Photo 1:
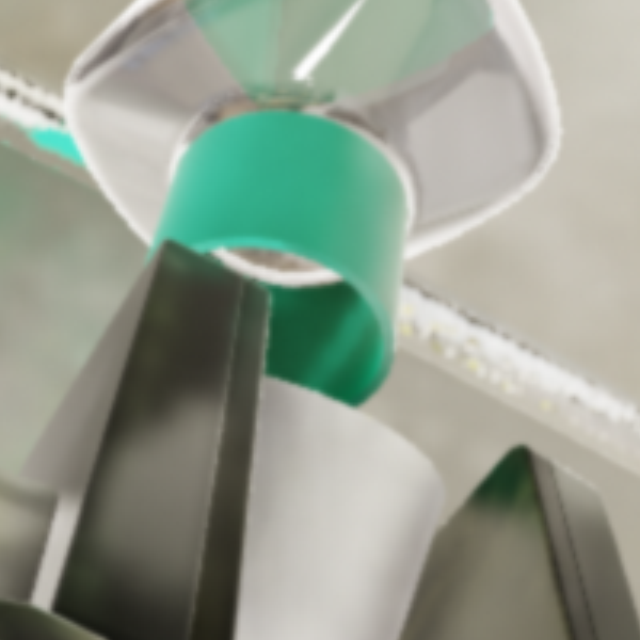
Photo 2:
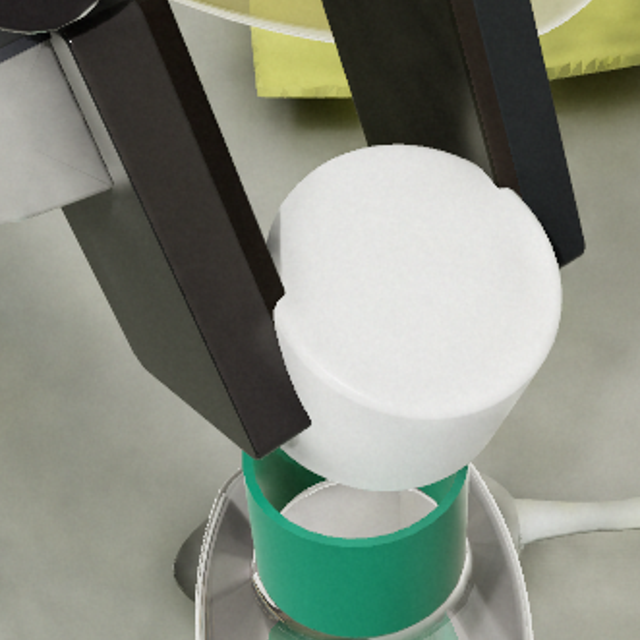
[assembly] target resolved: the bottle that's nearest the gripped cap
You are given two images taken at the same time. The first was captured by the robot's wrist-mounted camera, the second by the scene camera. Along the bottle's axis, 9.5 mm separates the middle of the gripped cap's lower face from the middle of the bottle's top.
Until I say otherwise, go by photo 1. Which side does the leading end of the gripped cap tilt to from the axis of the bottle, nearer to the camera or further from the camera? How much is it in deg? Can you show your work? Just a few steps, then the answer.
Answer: If it were straight, the gripped cap would be seen about 52° from end-on
It's seen about 70° from end-on
Its tail end leans 70 - 52 = 18° further from the camera, so its leading end points nearer to the camera
Final answer: nearer, 18 degrees
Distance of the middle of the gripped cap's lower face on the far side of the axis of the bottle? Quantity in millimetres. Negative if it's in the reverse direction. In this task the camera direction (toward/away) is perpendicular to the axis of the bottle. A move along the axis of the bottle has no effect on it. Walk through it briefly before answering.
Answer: Photo 1: leading end at (287, 447), bottle at (261, 338)
Photo 2: leading end at (378, 363), bottle at (356, 453)
Let g be the gap along the axis, d the offset away from photo 1's camera, and s the offset to the right in photo 1
s ≈ 3.3 mm
In photo 1 it looks 7.2 mm out along the axis: 0.73 g + 0.68 d - 0.02 s = 7.2
In photo 2 it looks 7.7 mm out along the axis: 0.6 g - 0.44 d + 0.67 s = 7.7
Solving: g = 9.5 mm, d = 0.5 mm
Final answer: 0.5
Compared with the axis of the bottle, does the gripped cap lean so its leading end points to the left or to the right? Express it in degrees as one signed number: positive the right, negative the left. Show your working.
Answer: Leading end at (287, 447)
10 mm back along its center line: (239, 577)
If it were straight, that would be at (266, 565)
The difference has a component of 23.9 px to the left
At about 14.96 px/mm, that's 23.9 / 14.96 = 1.6 mm
Its tail end leans asin(1.6 / 10) = 9° that way, so its leading end points to the right
Final answer: 9
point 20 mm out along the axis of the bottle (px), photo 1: (215, 558)
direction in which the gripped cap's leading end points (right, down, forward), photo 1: [0.34, -0.87, 0.35]
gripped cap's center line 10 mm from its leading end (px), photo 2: (399, 317)
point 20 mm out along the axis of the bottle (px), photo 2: (349, 304)
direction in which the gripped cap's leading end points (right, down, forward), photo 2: [-0.34, 0.31, 0.89]
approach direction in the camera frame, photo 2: [-0.13, 0.58, 0.80]
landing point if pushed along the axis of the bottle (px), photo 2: (380, 430)
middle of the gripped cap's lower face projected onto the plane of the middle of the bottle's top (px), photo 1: (304, 350)
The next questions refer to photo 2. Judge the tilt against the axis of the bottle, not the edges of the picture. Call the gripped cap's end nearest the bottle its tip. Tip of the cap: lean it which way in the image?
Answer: Right
